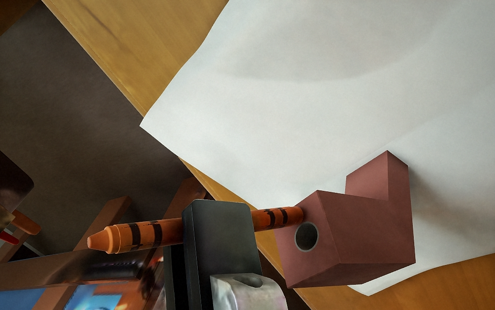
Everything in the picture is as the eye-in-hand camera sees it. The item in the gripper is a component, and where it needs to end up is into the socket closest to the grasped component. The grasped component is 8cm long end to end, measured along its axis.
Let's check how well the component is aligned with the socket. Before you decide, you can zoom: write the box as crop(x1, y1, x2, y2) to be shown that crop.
crop(240, 150, 350, 260)
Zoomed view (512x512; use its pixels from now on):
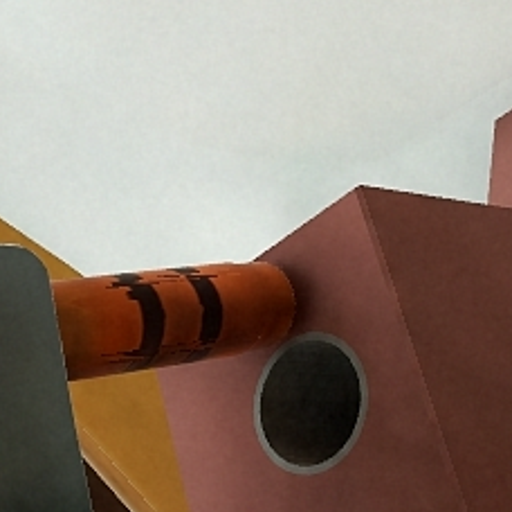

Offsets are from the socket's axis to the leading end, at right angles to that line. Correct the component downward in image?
Yes

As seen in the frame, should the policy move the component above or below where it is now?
Below

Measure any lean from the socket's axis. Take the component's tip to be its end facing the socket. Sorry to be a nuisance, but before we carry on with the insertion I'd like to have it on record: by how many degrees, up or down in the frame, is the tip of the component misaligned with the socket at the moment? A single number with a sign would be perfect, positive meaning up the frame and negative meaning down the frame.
+9°

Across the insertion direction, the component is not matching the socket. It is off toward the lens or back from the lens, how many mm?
Back from the lens, 5.2 mm.

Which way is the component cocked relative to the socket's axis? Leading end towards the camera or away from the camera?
away

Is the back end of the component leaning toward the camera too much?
Yes

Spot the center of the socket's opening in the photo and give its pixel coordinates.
[308, 402]

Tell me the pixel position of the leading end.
[261, 304]

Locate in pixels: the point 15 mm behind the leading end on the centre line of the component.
[135, 322]

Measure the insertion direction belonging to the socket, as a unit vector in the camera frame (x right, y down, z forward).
[0.82, 0.16, 0.55]

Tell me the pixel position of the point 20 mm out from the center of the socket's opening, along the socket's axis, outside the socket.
[123, 393]

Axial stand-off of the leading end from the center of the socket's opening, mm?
1.1 mm

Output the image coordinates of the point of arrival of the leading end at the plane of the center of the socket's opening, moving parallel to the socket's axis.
[271, 305]

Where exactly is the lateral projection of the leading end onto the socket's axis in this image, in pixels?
[298, 402]

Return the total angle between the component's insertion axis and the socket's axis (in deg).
10
